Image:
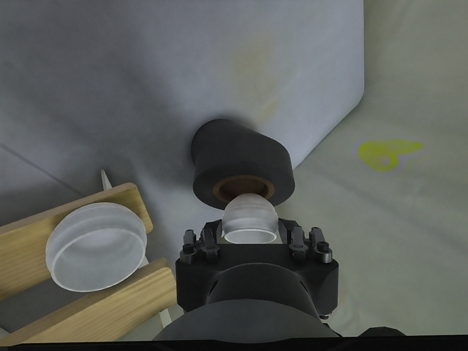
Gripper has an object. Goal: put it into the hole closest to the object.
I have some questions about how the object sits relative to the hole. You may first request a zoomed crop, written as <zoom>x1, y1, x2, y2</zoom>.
<zoom>210, 150, 330, 270</zoom>
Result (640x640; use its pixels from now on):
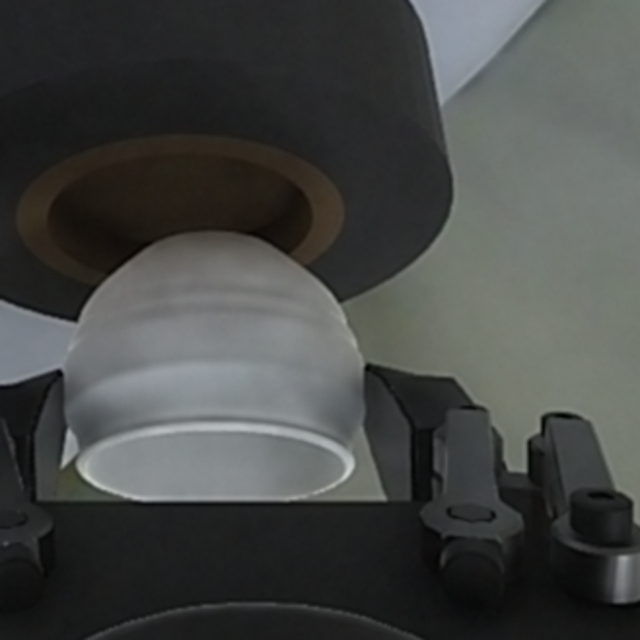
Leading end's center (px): (209, 263)
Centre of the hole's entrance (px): (179, 225)
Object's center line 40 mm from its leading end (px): (214, 446)
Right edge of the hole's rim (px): (313, 221)
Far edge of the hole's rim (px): (182, 284)
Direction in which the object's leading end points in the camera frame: [0.02, -0.84, 0.54]
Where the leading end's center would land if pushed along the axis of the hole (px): (208, 246)
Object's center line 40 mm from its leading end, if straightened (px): (216, 446)
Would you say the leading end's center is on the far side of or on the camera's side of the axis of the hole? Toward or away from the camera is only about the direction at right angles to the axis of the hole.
Far side
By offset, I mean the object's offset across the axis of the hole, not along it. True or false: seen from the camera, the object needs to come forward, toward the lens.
True
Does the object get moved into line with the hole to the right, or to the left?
left
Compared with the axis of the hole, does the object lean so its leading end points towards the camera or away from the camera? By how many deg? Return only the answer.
Towards, 1°
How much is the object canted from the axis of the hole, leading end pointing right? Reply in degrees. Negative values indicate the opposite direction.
1
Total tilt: 1°
